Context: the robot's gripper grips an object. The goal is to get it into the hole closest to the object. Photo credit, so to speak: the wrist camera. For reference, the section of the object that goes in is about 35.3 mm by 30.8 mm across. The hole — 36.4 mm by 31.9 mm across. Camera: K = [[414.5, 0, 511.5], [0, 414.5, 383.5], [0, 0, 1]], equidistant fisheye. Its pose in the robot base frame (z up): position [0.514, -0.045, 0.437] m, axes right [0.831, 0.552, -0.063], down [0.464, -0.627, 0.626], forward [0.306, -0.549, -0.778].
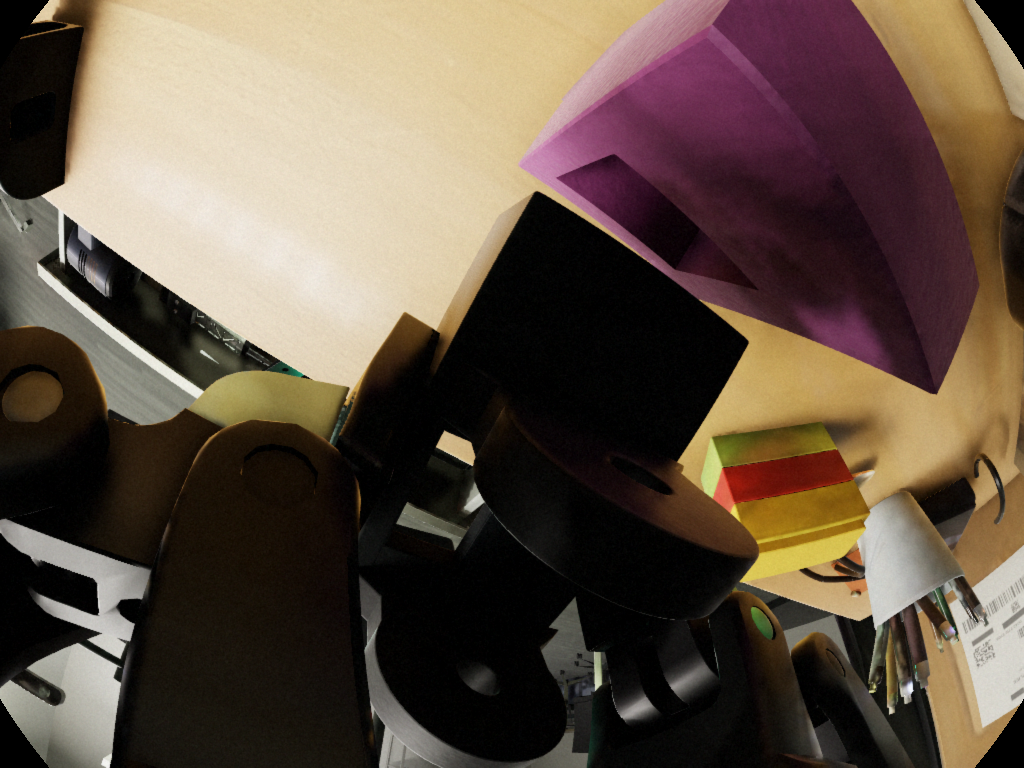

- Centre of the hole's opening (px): (652, 225)
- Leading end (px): (614, 264)
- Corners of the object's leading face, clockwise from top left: (499, 213), (538, 186), (753, 340), (653, 307)
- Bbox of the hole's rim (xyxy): [555, 153, 760, 291]
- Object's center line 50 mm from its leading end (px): (463, 526)
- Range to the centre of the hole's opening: 8.4 cm
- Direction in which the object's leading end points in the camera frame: [0.48, -0.86, -0.19]
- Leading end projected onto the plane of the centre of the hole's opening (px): (660, 194)

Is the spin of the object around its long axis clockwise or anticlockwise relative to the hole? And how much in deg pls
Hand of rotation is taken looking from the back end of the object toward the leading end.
Anticlockwise, 2°

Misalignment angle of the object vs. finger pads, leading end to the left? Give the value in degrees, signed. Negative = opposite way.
1

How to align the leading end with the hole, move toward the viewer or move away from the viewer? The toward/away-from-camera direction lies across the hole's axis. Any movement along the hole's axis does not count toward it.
Away

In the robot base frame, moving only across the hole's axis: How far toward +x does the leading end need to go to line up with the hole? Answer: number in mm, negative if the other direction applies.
8.0

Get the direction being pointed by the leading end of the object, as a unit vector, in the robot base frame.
[-0.06, 0.91, -0.42]

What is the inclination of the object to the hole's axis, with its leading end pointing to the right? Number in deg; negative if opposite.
-4

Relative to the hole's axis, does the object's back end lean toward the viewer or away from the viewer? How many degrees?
Toward, 1°

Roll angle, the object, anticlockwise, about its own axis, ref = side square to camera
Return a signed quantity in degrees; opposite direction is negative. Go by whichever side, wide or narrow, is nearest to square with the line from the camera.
-21

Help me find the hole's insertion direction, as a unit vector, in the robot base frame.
[0.00, 0.93, -0.38]
